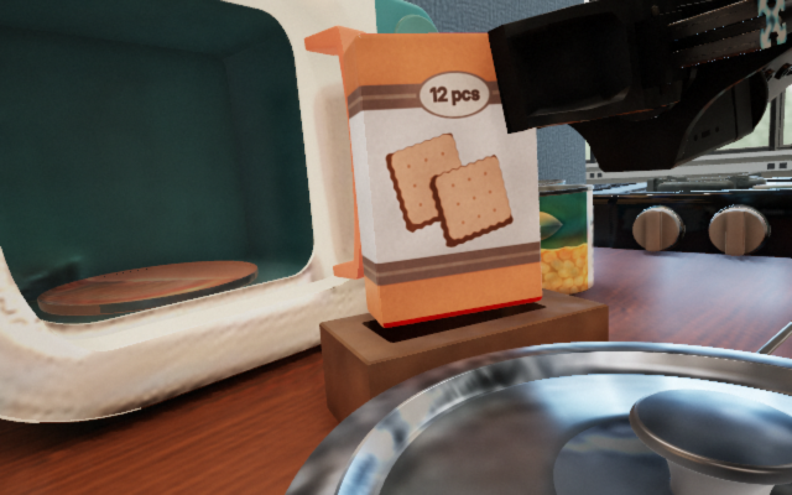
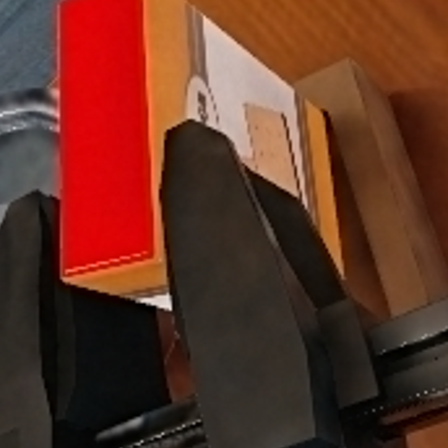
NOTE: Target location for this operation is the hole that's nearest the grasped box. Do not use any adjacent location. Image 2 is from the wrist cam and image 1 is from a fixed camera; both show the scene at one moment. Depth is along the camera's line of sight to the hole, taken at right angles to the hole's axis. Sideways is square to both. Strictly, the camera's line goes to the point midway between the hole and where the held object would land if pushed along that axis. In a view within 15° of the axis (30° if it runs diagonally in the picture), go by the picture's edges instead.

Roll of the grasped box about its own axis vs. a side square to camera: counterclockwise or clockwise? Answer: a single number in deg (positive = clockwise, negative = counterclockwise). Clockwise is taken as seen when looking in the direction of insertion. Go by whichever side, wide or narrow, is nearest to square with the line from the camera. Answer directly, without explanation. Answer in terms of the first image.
-22.3
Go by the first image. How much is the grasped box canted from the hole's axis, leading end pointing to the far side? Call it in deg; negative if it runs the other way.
0.6
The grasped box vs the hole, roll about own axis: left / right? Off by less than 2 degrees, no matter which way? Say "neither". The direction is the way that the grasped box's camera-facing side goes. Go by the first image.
left
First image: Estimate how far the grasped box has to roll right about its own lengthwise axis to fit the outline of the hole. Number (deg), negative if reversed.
9.1
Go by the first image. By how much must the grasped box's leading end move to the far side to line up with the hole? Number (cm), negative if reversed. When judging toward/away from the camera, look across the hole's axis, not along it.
0.21
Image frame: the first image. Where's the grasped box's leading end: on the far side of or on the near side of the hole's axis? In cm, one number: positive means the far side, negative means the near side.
-0.21
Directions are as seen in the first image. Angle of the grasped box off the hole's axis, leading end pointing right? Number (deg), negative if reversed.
0.8
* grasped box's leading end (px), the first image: [454, 307]
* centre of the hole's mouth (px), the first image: [455, 314]
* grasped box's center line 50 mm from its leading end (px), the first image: [442, 130]
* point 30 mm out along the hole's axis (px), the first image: [449, 212]
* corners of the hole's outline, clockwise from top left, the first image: [360, 322], [503, 293], [549, 307], [391, 343]
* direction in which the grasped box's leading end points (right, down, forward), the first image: [0.08, 0.98, 0.16]
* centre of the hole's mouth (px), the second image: [314, 227]
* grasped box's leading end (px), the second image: [301, 222]
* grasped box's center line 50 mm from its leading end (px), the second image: [181, 159]
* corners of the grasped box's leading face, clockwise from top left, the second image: [255, 132], [325, 113], [353, 325], [275, 337]
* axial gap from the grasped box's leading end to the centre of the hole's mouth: 0.28 cm
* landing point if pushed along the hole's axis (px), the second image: [306, 225]
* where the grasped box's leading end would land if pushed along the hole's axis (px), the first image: [454, 317]
